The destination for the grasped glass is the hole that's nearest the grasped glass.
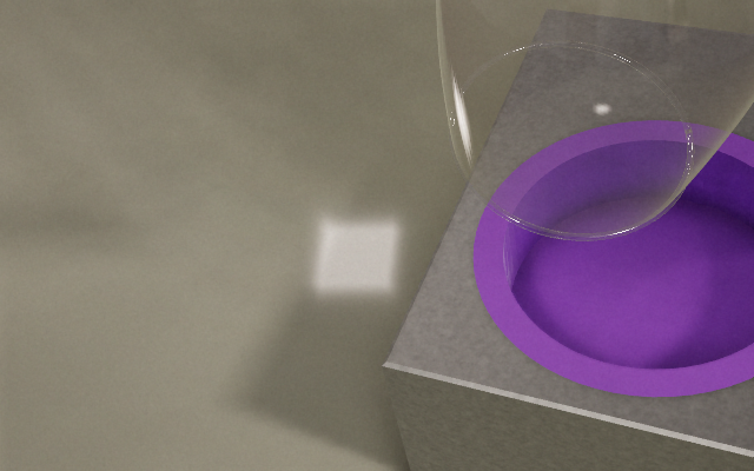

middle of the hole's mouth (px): (651, 245)
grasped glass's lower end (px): (570, 137)
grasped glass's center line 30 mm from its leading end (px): (599, 33)
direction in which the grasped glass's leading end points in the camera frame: [-0.03, 0.53, 0.85]
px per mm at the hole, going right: 5.5
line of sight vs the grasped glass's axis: 38 degrees
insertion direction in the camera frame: [0.16, 0.65, 0.75]
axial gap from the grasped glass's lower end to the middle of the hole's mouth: 9 mm
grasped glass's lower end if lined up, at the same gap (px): (651, 212)
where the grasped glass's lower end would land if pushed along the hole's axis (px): (572, 171)
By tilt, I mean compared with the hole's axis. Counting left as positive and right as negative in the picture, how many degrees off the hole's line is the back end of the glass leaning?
-12°
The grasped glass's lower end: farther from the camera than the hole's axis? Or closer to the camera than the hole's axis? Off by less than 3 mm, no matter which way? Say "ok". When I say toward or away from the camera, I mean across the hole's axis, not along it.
farther
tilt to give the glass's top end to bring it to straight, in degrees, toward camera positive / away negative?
-8°
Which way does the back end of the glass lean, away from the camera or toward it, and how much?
Toward the camera, 8 degrees.
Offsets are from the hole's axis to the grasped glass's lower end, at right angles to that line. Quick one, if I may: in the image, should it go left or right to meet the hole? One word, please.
right
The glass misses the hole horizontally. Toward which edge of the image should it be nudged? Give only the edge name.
right
